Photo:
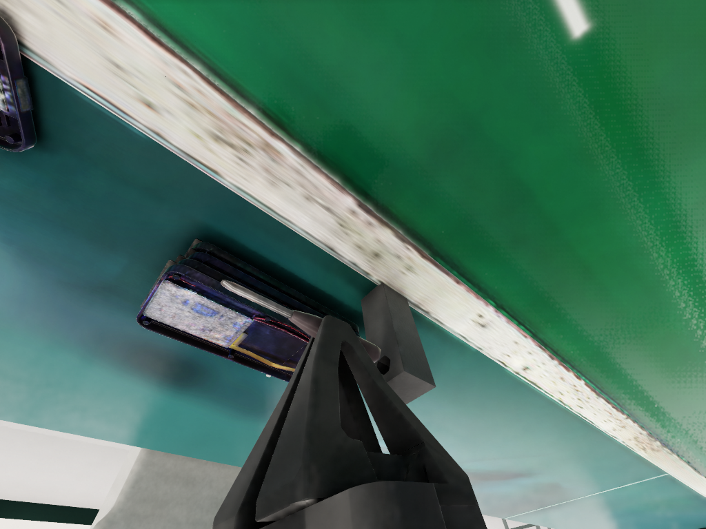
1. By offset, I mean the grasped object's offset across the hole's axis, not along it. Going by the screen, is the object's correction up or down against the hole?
The correction is down on the screen.
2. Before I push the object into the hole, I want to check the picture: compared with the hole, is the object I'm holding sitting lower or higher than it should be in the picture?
higher
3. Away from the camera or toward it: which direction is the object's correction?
Away from the camera.
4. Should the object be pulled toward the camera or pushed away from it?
pushed
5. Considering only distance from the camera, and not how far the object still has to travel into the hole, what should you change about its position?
Move it farther from the camera
